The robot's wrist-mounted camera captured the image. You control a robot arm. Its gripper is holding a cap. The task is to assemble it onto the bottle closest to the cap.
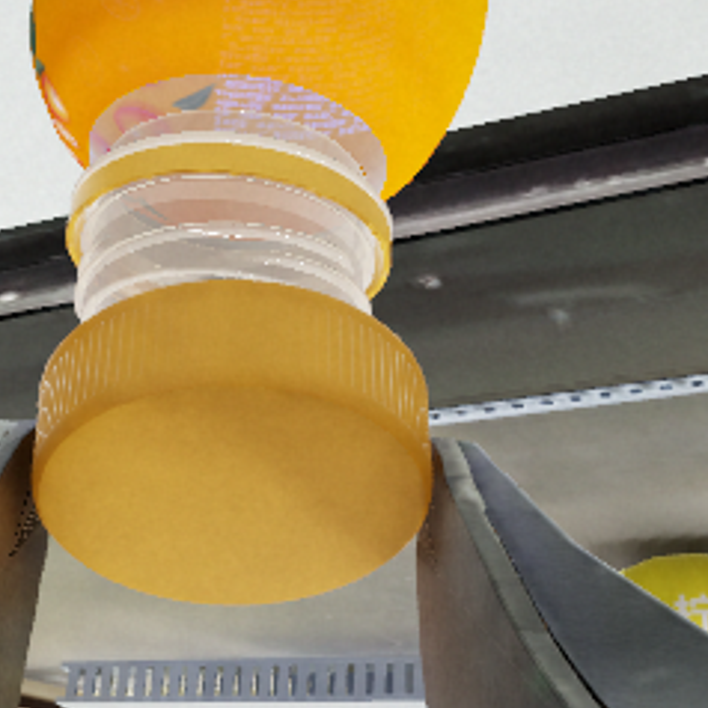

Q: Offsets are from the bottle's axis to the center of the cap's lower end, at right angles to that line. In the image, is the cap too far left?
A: No

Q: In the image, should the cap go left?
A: Yes

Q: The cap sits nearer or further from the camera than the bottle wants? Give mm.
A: Nearer, 17 mm.

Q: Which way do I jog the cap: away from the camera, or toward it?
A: away

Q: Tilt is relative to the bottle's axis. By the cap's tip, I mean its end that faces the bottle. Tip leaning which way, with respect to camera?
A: Away from the camera.

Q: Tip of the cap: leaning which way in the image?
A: Left
